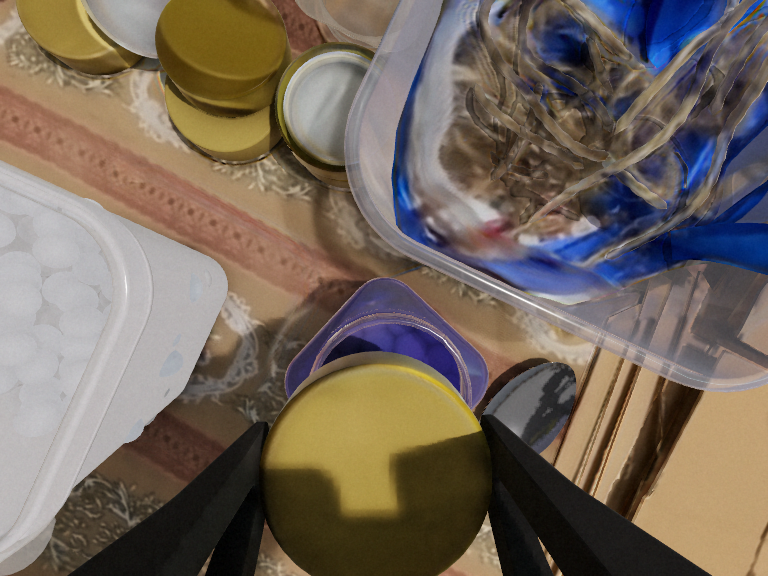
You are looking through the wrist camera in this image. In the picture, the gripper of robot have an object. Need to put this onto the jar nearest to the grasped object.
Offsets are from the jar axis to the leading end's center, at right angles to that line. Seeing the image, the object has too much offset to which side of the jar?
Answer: The left
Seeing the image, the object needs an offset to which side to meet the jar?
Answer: The right
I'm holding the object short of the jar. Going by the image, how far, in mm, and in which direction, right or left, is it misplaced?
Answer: 5 mm, left
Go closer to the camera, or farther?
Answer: Closer.
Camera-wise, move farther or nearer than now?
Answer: Nearer
